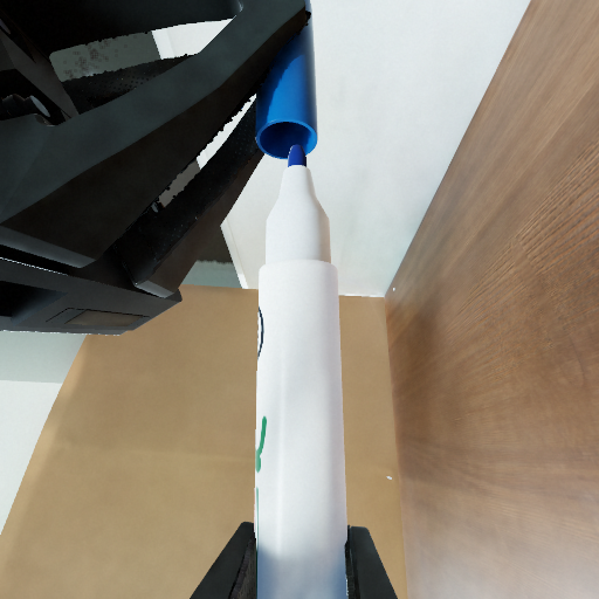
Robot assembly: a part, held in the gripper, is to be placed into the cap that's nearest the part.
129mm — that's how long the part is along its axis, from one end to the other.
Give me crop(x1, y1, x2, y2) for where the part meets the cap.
crop(200, 0, 510, 310)
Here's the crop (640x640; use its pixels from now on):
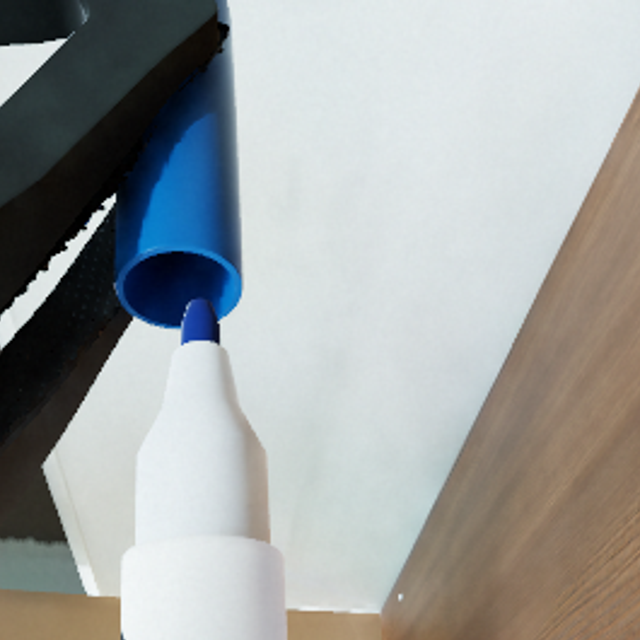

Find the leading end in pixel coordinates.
[200, 300]

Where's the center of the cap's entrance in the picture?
[179, 291]

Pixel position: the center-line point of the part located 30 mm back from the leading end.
[203, 583]

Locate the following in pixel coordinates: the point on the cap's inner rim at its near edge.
[178, 251]

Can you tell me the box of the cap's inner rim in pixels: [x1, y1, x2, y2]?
[122, 251, 235, 325]

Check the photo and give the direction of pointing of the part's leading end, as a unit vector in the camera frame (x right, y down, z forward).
[-0.01, -0.98, 0.17]

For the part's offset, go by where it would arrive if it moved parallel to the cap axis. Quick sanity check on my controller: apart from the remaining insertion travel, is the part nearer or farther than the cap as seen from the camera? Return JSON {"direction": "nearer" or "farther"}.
{"direction": "nearer"}

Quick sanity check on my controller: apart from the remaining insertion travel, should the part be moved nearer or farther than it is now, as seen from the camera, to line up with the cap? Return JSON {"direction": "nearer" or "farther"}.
{"direction": "farther"}

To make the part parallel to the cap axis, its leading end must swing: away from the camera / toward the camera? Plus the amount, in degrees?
Toward, 1.4 degrees

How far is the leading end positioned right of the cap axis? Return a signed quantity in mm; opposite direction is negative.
2.3

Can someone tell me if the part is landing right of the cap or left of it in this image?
It's landing right of it.
